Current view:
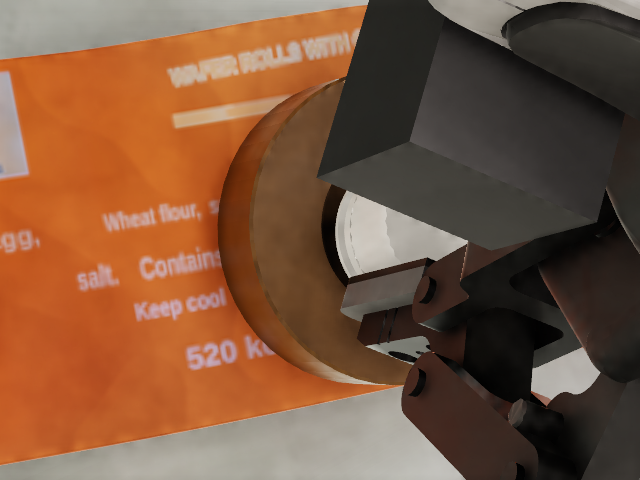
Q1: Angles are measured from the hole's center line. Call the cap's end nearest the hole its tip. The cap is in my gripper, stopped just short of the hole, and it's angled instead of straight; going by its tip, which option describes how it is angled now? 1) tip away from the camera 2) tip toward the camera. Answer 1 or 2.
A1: 2
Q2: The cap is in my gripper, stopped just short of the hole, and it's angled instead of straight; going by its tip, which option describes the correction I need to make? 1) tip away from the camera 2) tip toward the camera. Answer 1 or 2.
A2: 1
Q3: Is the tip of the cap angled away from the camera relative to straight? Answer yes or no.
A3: no
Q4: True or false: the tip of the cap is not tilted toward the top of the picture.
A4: True
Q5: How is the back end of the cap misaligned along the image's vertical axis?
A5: Tilted up
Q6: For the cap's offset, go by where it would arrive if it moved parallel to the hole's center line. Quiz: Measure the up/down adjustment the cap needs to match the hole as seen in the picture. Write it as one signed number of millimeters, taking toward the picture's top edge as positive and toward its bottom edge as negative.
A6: +1.9 mm
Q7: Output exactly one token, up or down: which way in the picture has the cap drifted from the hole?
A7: down
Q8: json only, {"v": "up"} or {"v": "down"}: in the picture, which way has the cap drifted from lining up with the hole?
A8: {"v": "down"}
